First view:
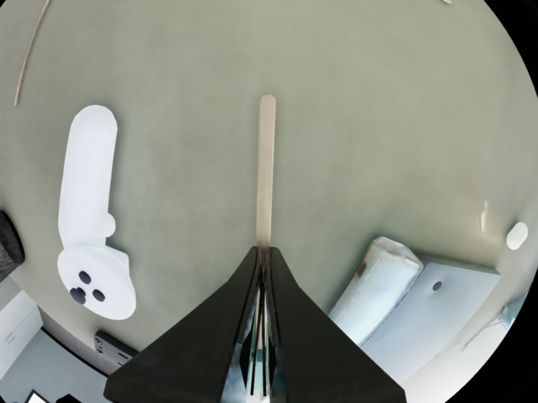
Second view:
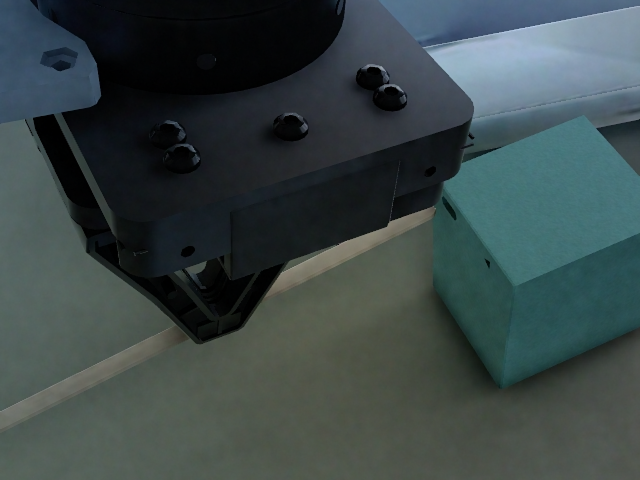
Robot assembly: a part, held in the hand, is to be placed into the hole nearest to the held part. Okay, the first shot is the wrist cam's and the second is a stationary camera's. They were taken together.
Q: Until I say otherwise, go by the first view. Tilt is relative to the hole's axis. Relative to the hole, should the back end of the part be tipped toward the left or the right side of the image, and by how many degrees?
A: Toward the right side, 4.1 degrees
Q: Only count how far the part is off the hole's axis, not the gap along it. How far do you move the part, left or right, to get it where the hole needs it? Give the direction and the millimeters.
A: 5 mm left
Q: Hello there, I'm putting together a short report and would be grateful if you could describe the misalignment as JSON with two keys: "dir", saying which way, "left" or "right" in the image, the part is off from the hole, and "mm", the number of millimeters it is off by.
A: {"dir": "right", "mm": 5}
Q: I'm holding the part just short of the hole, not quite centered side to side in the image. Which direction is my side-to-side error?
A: Rightward.
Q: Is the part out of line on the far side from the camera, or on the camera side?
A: On the far side from the camera, 5 mm.
